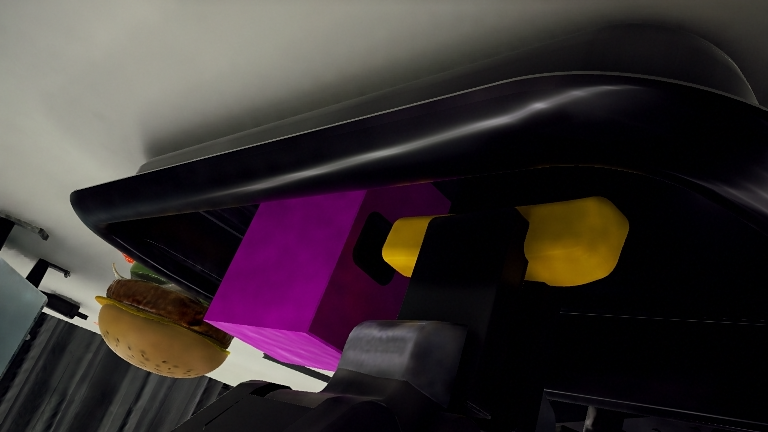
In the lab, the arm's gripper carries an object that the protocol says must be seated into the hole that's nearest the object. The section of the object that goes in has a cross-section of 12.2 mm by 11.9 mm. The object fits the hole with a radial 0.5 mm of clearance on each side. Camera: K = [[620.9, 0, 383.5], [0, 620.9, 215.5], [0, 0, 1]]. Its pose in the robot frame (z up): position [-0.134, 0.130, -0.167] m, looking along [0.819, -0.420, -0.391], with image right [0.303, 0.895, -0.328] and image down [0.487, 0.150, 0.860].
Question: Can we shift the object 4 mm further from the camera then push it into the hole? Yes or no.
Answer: Yes. It's already straight, so go ahead.
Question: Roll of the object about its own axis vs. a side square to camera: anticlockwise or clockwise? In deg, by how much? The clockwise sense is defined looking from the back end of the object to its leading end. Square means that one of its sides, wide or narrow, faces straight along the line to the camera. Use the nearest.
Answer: 33° clockwise
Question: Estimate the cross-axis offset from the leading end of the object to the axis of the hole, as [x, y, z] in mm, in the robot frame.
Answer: [3.3, 1.4, -2.2]
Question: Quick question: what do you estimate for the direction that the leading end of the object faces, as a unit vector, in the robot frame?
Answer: [0.40, -0.91, 0.00]
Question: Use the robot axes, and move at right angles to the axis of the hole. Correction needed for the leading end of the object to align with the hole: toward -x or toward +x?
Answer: +x
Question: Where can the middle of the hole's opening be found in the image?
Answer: [379, 248]
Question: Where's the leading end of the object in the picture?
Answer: [396, 248]
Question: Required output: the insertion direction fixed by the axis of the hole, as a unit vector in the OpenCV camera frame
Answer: [-0.70, 0.06, 0.71]
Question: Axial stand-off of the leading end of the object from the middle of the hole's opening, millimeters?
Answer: 10 mm
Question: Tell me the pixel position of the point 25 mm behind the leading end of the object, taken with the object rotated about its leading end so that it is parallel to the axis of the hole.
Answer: [483, 246]
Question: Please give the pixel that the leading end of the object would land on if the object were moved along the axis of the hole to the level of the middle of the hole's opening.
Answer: [367, 249]
